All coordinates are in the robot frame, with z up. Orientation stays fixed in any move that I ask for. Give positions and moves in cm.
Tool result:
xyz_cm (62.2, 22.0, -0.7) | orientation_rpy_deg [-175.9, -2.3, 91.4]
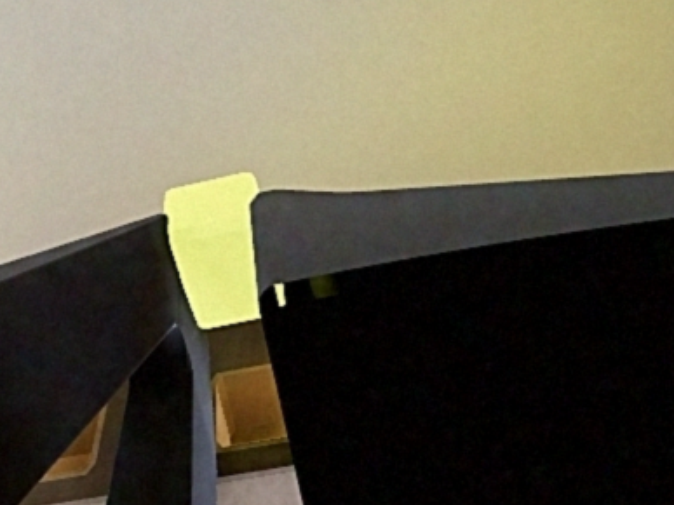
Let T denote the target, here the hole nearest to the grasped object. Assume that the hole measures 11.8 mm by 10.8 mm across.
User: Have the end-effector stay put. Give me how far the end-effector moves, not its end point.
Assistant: (0.0, 0.0, 0.0)
